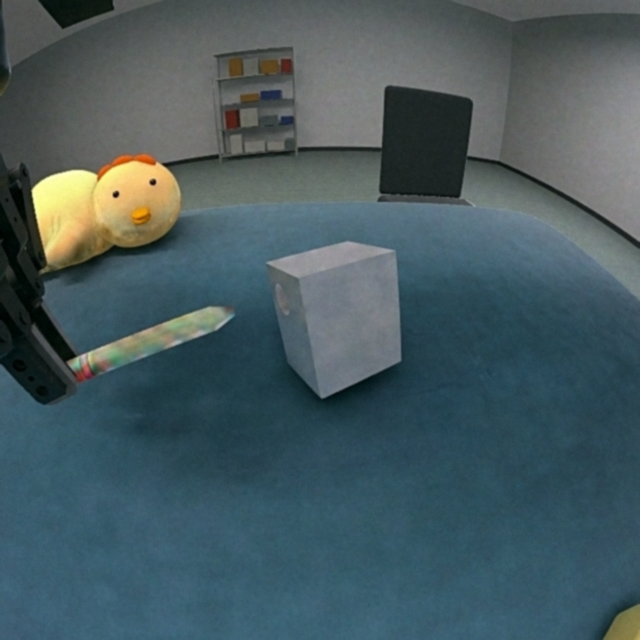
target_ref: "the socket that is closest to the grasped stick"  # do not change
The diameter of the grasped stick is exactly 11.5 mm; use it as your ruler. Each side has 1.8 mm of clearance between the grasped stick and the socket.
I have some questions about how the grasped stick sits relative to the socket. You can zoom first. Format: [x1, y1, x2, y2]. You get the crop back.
[150, 190, 350, 390]
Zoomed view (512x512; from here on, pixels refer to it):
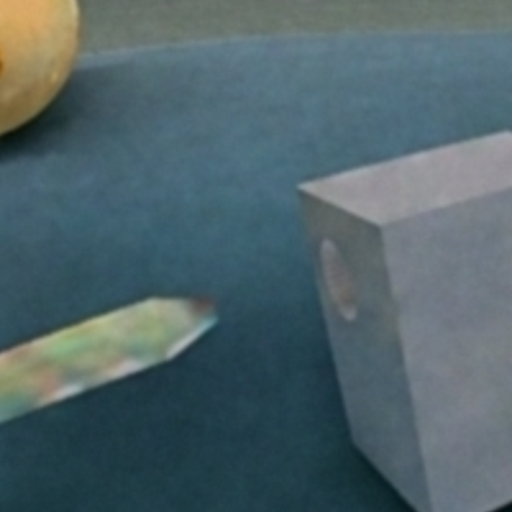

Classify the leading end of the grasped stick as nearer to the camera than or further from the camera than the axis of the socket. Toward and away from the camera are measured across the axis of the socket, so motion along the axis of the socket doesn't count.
further

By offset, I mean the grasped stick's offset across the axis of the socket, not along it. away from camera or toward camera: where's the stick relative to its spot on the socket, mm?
away from camera, 10.9 mm

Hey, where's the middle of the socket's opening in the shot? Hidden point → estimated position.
x=338, y=280

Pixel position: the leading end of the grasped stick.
x=215, y=309

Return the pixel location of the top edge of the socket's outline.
x=325, y=239

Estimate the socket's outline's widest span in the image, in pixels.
85 px

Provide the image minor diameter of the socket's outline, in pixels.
24 px

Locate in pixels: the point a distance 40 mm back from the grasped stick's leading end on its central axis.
x=13, y=383

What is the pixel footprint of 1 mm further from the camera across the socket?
1.6

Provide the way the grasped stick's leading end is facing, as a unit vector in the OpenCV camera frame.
[0.87, -0.33, 0.36]

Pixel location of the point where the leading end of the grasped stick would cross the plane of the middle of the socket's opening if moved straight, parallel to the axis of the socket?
x=319, y=275
